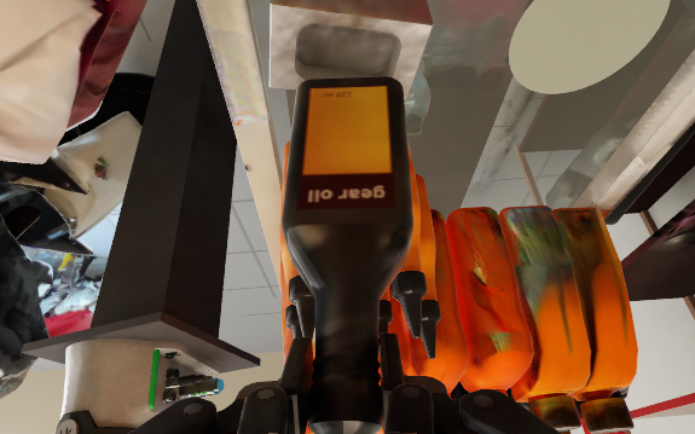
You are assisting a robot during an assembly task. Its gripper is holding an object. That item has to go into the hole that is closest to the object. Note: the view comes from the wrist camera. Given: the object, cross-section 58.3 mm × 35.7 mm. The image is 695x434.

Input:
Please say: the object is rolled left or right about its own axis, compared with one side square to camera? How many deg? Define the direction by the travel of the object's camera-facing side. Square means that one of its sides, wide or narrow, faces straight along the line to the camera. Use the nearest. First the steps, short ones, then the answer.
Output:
Across its leading end, its midline runs from (301, 102) to (399, 99)
Square to the camera, that would run from (301, 99) to (399, 101)
So it's rolled about 4° left
Answer: left, 4 degrees

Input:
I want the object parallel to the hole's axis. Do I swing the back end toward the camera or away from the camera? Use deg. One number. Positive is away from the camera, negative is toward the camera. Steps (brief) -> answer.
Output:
If it were straight, the object would be seen about 41° from end-on
It's seen about 39° from end-on
Its back end leans 41 - 39 = 2° toward the camera, so its leading end points away from the camera
Answer: +2

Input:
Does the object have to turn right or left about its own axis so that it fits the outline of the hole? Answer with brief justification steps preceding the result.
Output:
Across its leading end, its midline runs from (301, 102) to (399, 99)
Matched to the hole, that would run from (301, 93) to (398, 108)
So it's rolled about 13° left
Answer: right

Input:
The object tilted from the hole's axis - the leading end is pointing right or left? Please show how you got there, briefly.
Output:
Leading end at (350, 100)
50 mm back along its center line: (349, 167)
If it were straight, that would be at (357, 168)
The difference has a component of 7.9 px left
At about 1.99 px/mm, that's 7.9 / 1.99 = 4.0 mm
Its back end leans asin(4.0 / 50) = 5° that way, so its leading end points right
Answer: right

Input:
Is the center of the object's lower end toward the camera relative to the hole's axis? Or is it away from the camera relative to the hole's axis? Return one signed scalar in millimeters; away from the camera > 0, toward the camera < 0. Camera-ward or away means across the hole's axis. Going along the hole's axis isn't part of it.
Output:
+10.5

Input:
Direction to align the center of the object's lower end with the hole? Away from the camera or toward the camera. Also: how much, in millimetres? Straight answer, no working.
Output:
toward, 10.5 mm
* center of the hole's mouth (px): (347, 57)
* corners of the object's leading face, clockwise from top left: (297, 77), (401, 74), (398, 121), (305, 124)
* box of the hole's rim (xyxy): [293, 21, 405, 88]
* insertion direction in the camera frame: [-0.08, -0.85, 0.53]
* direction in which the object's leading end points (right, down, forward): [0.01, -0.84, 0.54]
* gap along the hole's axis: 24.1 mm
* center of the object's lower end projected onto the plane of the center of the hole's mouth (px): (347, 73)
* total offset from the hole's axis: 10.5 mm
